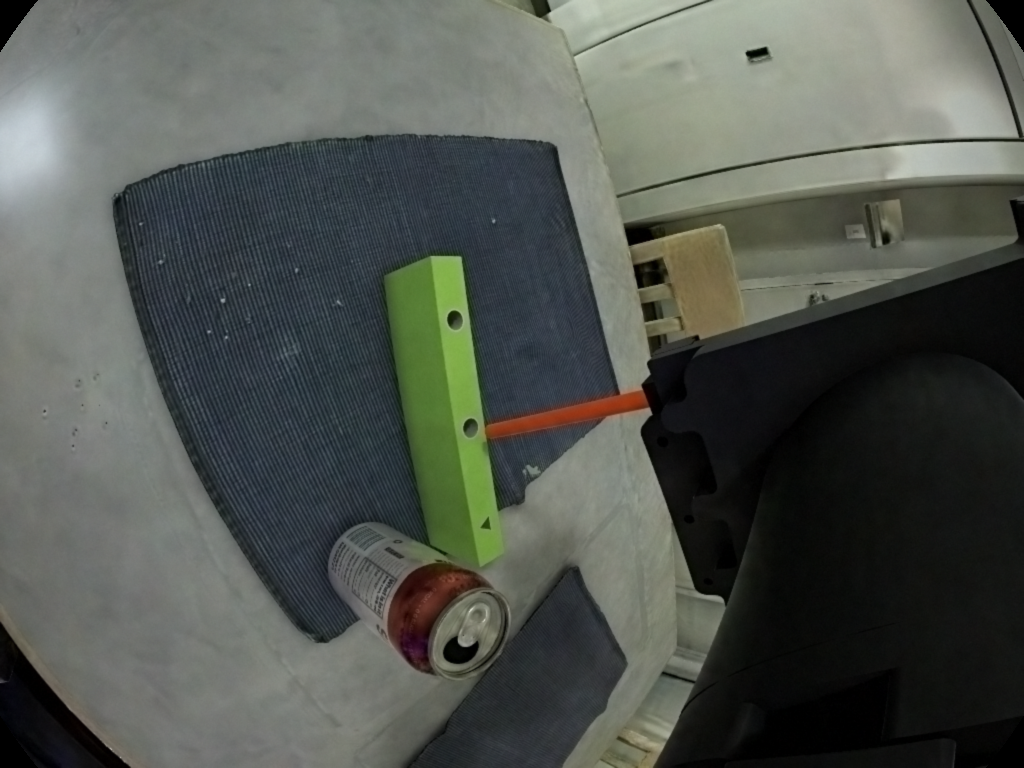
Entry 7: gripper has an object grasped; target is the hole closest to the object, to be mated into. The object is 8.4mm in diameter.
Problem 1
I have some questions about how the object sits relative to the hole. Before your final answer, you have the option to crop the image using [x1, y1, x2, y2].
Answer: [430, 390, 530, 490]
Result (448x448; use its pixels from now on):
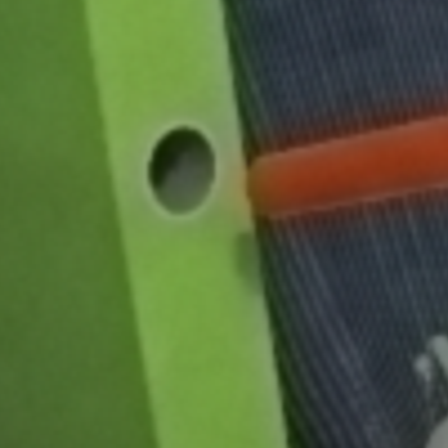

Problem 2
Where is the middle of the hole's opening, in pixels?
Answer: (182, 170)

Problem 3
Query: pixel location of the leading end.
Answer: (268, 187)

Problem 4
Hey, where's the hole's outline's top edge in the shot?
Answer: (187, 127)

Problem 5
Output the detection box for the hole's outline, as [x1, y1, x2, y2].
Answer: [148, 127, 215, 214]

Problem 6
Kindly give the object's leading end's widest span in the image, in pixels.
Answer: 62 px

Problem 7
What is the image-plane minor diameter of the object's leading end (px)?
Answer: 47 px

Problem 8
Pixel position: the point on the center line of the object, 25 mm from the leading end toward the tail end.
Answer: (395, 161)

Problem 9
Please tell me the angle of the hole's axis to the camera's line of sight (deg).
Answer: 40.6°

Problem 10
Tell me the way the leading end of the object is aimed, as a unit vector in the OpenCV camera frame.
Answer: [-0.68, 0.21, 0.71]

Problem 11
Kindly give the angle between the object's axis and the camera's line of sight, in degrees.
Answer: 40.5°

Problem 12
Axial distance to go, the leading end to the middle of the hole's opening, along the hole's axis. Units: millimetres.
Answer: 19.9 mm

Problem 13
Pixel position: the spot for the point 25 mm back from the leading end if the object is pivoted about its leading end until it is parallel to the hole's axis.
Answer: (403, 202)

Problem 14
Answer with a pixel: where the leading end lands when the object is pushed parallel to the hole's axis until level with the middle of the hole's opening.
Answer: (173, 176)

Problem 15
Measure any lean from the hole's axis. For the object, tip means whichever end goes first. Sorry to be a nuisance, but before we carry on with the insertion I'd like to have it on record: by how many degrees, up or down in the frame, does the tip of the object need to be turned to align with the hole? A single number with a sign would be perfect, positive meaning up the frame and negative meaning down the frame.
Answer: +11.5°

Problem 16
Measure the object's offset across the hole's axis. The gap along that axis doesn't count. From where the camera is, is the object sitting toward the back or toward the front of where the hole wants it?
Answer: front

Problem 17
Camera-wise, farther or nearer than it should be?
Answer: Nearer

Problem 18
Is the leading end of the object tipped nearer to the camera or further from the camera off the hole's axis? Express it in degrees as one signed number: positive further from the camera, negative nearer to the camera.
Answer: 4.0

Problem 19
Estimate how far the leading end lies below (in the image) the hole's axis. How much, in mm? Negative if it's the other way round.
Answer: 0.9

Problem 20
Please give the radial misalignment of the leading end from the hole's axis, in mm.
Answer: 1.9 mm
